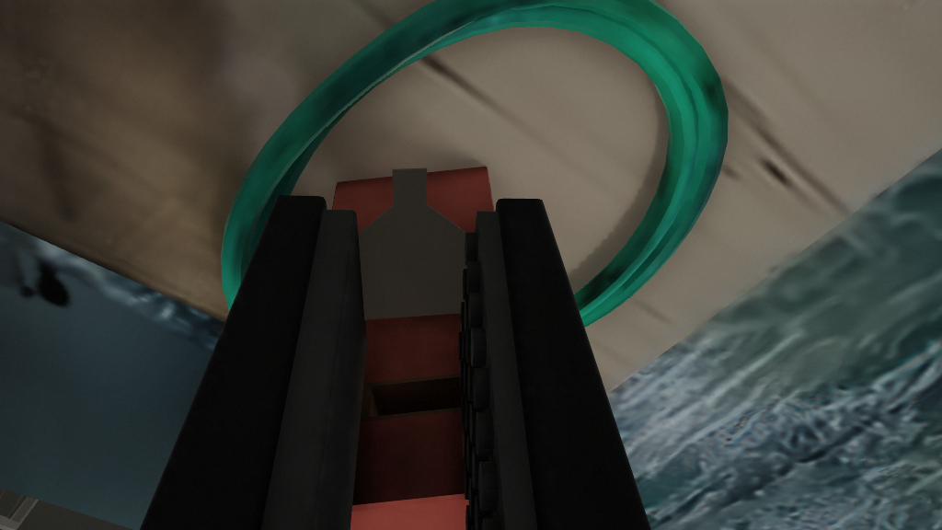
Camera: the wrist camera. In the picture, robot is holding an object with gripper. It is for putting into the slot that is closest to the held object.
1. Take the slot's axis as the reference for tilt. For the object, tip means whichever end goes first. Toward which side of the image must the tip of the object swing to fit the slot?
Right

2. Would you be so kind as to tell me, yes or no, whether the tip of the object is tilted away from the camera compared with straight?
Yes

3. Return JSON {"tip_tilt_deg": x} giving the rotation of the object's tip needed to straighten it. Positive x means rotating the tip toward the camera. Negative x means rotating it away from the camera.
{"tip_tilt_deg": 2}

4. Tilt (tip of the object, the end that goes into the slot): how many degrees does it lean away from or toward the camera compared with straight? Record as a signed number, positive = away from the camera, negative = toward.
2°

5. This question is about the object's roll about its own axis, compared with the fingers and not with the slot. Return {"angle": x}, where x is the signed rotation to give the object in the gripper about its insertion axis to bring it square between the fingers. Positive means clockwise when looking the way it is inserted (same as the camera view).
{"angle": 6}

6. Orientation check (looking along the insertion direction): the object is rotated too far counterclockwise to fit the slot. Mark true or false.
True
